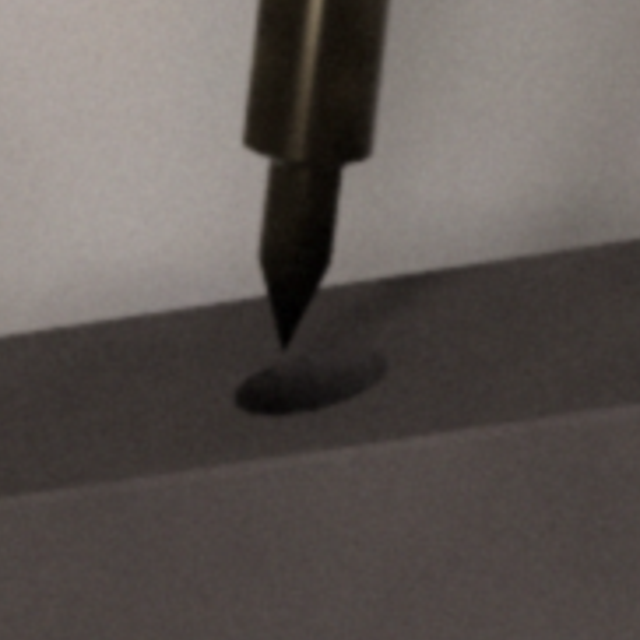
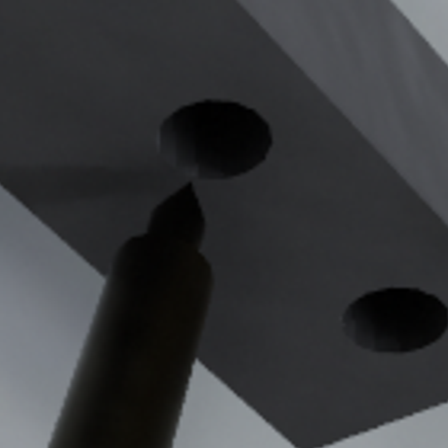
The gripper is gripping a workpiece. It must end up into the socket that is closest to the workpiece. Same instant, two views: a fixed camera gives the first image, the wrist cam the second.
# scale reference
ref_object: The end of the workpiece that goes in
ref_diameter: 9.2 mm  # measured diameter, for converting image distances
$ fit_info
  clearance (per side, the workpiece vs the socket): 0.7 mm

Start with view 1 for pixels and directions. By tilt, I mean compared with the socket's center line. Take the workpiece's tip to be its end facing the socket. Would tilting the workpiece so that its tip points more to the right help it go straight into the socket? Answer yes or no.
yes

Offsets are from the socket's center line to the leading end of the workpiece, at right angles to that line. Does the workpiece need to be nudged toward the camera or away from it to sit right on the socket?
Toward it

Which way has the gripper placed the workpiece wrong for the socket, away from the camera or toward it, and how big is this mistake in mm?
Away from the camera, 5.2 mm.

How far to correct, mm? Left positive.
-1.6 mm
